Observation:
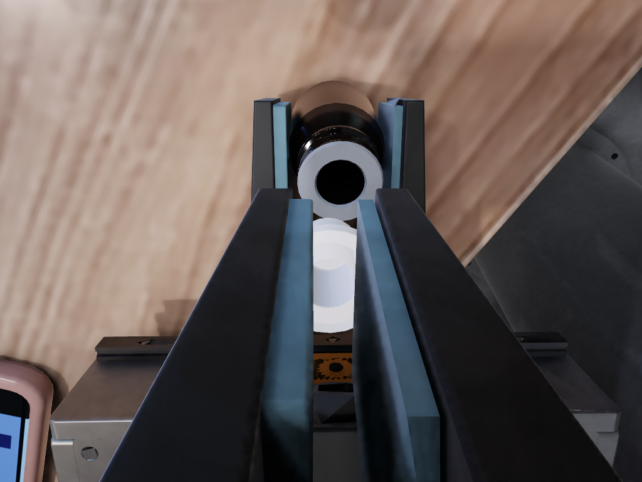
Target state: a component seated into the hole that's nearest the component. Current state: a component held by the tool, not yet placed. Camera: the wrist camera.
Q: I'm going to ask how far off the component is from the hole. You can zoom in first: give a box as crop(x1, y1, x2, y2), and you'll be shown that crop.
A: crop(180, 80, 450, 350)
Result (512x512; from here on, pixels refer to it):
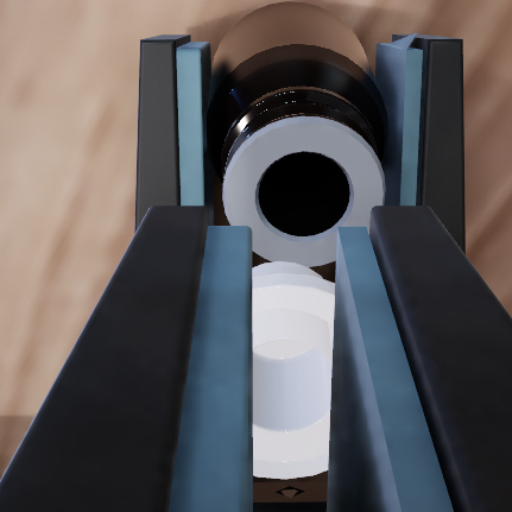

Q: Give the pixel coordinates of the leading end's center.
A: [279, 313]

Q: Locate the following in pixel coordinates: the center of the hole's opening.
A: [304, 198]

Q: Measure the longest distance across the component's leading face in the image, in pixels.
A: 117 px

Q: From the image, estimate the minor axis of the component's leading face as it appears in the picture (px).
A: 104 px

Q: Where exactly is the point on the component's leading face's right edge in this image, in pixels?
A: [338, 307]

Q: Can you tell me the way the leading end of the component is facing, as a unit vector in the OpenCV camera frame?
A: [-0.01, -0.44, 0.90]

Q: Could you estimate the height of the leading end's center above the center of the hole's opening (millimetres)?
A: 31 mm

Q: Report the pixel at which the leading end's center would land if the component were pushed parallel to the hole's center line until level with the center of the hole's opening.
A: [271, 176]

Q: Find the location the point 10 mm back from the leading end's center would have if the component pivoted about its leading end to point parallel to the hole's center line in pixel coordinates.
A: [283, 379]

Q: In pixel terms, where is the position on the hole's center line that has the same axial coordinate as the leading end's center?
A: [323, 339]

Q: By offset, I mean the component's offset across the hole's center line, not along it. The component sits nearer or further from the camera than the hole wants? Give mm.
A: Nearer, 3 mm.

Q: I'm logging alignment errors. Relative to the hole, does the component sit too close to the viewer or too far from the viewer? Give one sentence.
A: It sits too close to the viewer.

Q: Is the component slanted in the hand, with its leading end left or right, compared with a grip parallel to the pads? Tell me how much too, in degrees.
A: Left, 0.1 deg

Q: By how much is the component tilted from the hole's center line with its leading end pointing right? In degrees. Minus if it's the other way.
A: 0.0

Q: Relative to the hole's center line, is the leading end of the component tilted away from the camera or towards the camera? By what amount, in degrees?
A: Away, 4.2 deg

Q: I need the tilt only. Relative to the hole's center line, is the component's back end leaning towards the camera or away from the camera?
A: Towards
